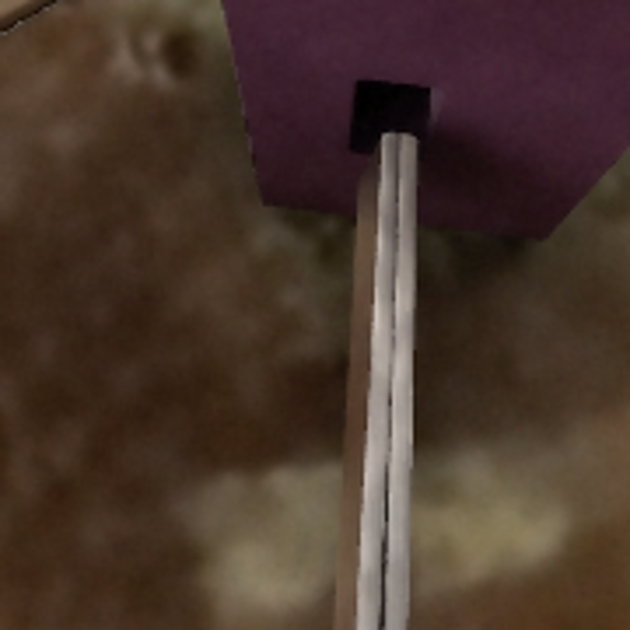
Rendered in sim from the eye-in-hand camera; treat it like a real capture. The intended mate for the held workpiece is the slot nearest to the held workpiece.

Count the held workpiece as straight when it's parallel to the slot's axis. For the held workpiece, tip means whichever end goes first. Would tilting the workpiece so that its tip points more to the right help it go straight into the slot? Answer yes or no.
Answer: yes
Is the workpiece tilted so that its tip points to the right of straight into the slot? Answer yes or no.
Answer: no
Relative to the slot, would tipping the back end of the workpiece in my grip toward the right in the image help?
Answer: No
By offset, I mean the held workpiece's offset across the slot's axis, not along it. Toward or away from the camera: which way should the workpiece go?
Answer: Toward the camera
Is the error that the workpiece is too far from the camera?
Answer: Yes
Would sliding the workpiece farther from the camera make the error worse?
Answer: Yes
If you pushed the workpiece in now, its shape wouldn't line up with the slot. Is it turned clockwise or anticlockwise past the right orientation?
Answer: It's turned clockwise past it.
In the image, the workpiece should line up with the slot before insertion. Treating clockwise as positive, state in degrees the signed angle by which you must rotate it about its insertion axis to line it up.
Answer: -8°
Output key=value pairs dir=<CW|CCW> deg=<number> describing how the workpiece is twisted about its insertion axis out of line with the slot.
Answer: dir=CW deg=8
